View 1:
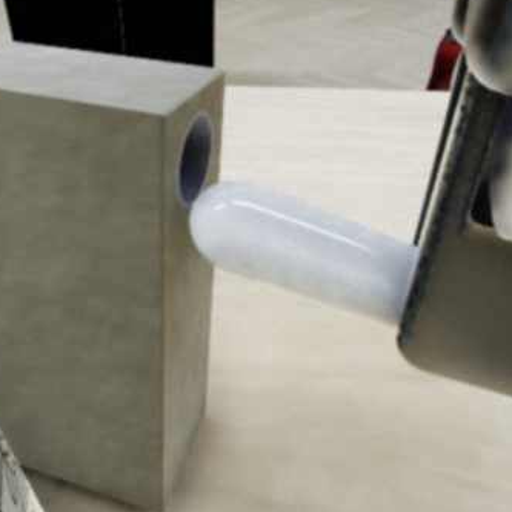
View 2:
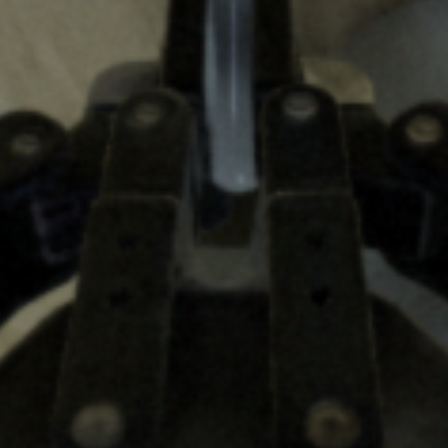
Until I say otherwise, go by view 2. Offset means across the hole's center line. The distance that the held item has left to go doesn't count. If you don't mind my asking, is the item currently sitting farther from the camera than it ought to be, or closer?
farther
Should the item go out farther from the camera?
No
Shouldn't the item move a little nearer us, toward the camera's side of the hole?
Yes
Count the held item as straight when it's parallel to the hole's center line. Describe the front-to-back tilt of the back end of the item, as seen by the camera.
Leaning away from the camera
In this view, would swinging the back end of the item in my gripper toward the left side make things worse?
No
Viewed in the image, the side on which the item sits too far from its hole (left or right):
Right
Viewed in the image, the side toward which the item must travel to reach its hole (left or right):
Left
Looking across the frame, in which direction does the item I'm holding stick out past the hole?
To the right.
